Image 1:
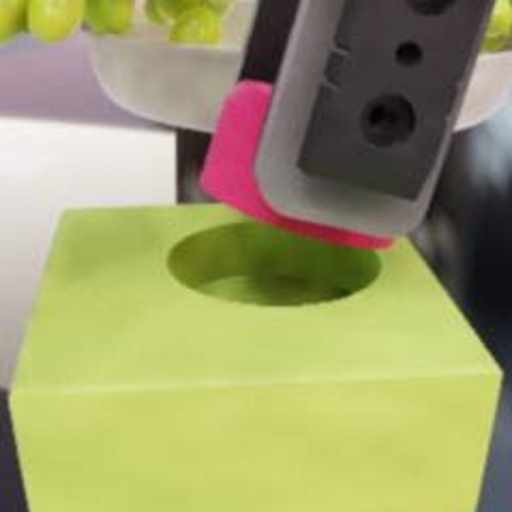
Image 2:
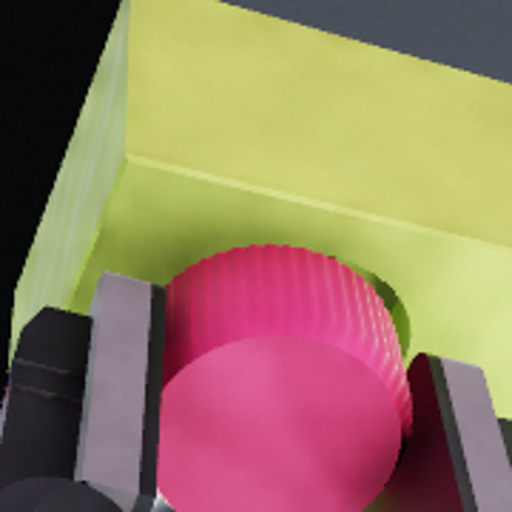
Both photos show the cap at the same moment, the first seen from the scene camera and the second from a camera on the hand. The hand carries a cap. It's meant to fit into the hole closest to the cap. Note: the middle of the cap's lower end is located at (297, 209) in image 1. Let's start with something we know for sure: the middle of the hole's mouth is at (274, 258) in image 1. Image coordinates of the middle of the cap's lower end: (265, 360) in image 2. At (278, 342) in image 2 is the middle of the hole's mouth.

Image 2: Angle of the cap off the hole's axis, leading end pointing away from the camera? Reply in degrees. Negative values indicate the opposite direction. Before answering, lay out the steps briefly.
If it were straight, the cap would be seen about 50° from end-on
It's seen about 34° from end-on
Its rear end leans 50 - 34 = 16° nearer to the camera, so its leading end points further from the camera
Final answer: 16

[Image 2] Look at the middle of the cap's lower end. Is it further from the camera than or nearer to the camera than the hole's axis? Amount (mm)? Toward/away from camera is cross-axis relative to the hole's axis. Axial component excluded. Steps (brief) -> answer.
Image 2: leading end at (265, 360), hole at (278, 342)
Image 1: leading end at (297, 209), hole at (274, 258)
Let g be the gap along the axis, d the offset away from image 2's camera, and s the offset to the right in image 2
s ≈ -1.6 mm
In image 2 it looks 1.9 mm out along the axis: 0.76 g + 0.65 d = 1.9
In image 1 it looks 7.4 mm out along the axis: 0.92 g - 0.2 d - 0.34 s = 7.4
Solving: g = 6.4 mm, d = -4.6 mm
Final answer: Nearer, 4.6 mm

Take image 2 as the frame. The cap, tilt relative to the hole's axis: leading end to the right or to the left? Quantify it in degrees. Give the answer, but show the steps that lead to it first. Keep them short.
Leading end at (265, 360)
10 mm back along its center line: (270, 410)
If it were straight, that would be at (268, 430)
The difference has a component of 2.8 px to the right
At about 9.16 px/mm, that's 2.8 / 9.16 = 0.3 mm
Its rear end leans asin(0.3 / 10) = 2° that way, so its leading end points to the left
Final answer: Left, 2 degrees
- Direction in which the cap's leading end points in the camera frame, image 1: [-0.32, 0.88, 0.35]
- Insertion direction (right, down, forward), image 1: [-0.06, 0.87, 0.50]
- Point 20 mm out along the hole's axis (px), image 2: (285, 480)
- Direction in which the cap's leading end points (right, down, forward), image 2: [-0.09, -0.54, 0.84]
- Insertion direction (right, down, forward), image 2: [-0.06, -0.76, 0.65]
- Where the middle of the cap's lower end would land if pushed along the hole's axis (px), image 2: (263, 317)
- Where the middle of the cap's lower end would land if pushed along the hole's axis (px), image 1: (295, 249)

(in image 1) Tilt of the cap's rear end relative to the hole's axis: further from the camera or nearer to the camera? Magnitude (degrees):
Further, 7 degrees

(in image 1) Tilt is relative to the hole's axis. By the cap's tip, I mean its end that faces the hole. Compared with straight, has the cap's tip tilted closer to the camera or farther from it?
Closer to the camera.
